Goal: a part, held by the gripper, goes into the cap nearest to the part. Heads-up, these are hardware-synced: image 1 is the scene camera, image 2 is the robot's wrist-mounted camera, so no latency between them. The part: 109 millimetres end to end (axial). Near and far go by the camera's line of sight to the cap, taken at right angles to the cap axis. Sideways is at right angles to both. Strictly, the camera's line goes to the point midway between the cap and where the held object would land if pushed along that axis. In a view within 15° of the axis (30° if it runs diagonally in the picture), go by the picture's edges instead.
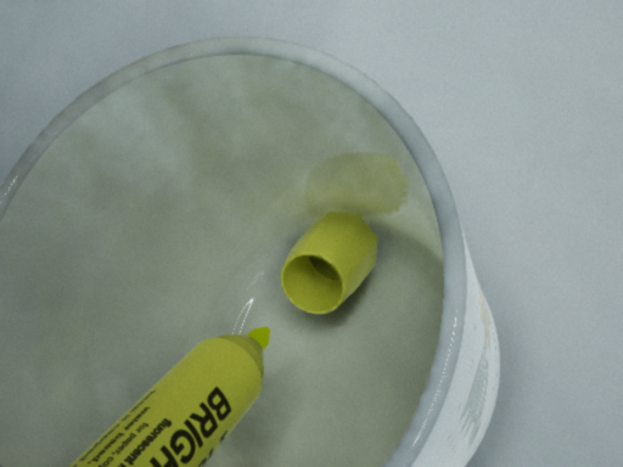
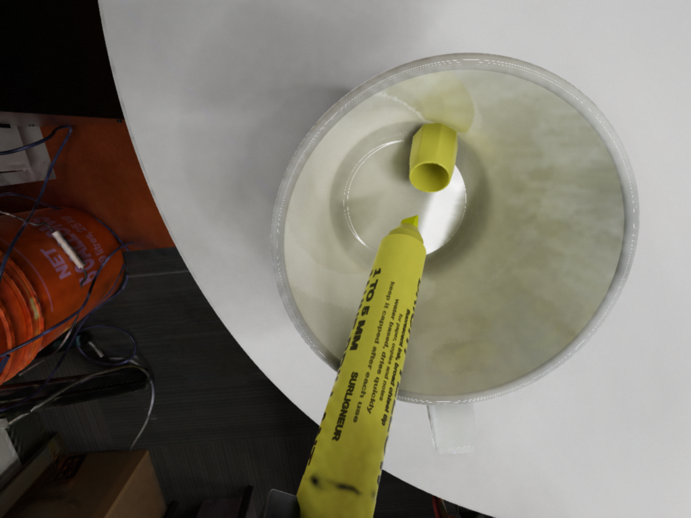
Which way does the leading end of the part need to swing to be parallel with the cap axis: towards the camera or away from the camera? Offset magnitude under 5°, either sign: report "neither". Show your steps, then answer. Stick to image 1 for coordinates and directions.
Leading end at (263, 332)
30 mm back along its center line: (190, 412)
If it were straight, that would be at (198, 413)
The difference has a component of 5.1 px away from the camera
At about 3.98 px/mm, that's 5.1 / 3.98 = 1.3 mm
Its back end leans asin(1.3 / 30) = 2° that way, so its leading end points towards the camera
Answer: neither
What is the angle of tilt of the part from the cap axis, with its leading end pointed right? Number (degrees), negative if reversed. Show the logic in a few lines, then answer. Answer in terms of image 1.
Leading end at (263, 332)
30 mm back along its center line: (190, 412)
If it were straight, that would be at (198, 413)
The difference has a component of 7.2 px left
At about 5.5 px/mm, that's 7.2 / 5.5 = 1.3 mm
Its back end leans asin(1.3 / 30) = 2° that way, so its leading end points right
Answer: 2
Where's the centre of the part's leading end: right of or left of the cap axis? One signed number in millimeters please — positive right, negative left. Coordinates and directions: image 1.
-1.8
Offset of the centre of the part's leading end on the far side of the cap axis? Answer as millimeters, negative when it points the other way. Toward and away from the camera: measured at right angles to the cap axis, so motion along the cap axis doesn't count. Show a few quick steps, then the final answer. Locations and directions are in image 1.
Image 1: leading end at (263, 332), cap at (312, 283)
Image 2: leading end at (413, 216), cap at (429, 177)
Let g be the gap along the axis, d the offset away from image 1's camera, and s the offset to the right in image 1
s ≈ -1.8 mm
In image 1 it looks 14.5 mm out along the axis: 0.56 g + 0.83 d + 0.01 s = 14.5
In image 2 it looks -3.7 mm across the axis (right is positive): -0.89 d + 0.46 s = -3.7
Solving: g = 21.1 mm, d = 3.2 mm
Answer: 3.2
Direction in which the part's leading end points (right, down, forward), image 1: [0.40, -0.39, 0.83]
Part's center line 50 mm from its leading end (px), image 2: (380, 339)
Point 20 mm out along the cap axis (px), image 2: (423, 215)
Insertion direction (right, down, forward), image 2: [0.23, -0.80, 0.56]
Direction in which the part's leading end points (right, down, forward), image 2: [0.29, -0.77, 0.56]
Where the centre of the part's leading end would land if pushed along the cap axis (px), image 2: (420, 176)
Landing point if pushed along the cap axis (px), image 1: (299, 288)
